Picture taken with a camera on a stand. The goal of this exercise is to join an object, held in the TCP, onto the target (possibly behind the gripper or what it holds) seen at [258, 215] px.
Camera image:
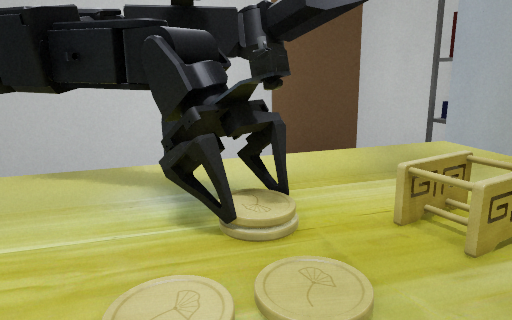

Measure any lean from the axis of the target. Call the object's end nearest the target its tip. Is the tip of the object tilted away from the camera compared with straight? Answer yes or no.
yes
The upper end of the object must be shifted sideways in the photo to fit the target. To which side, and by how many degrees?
Left, 3°
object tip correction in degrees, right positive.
3
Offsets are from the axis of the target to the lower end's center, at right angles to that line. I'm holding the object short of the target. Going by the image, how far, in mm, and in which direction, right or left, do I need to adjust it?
2.2 mm, right
